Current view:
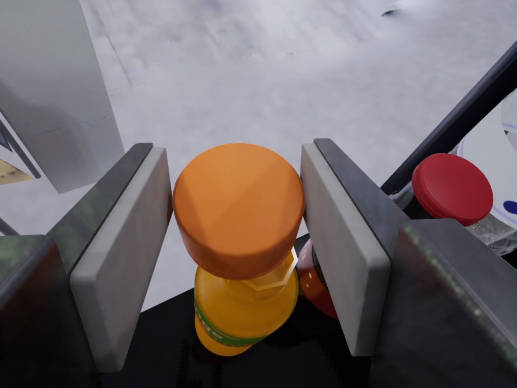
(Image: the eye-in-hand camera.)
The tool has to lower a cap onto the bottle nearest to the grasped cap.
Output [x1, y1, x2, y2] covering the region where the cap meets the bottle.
[110, 100, 370, 360]
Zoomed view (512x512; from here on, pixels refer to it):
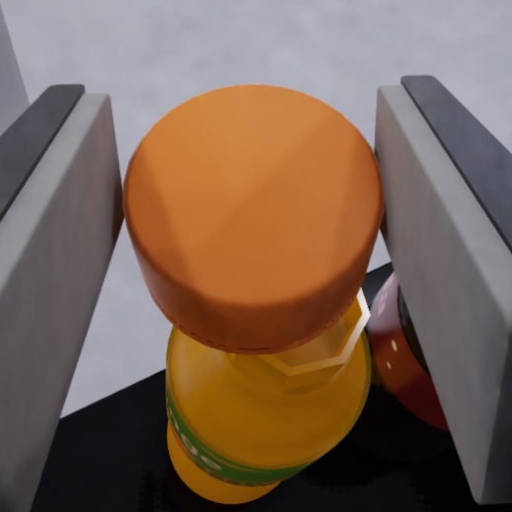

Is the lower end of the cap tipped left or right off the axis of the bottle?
Right

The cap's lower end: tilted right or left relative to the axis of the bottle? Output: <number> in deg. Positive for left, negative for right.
-7

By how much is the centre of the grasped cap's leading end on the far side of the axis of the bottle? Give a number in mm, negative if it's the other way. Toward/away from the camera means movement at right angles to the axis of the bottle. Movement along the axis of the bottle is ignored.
-5.8

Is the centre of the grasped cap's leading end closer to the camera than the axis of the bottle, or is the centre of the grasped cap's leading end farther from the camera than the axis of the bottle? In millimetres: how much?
Closer, 5.8 mm
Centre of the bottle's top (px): (298, 302)
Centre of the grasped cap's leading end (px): (255, 244)
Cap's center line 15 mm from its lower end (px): (254, 192)
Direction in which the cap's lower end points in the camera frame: [-0.04, 0.51, 0.86]
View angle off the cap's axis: 25°
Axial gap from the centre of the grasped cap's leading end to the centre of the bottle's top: 29.2 mm
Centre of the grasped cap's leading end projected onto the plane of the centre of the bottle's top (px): (237, 310)
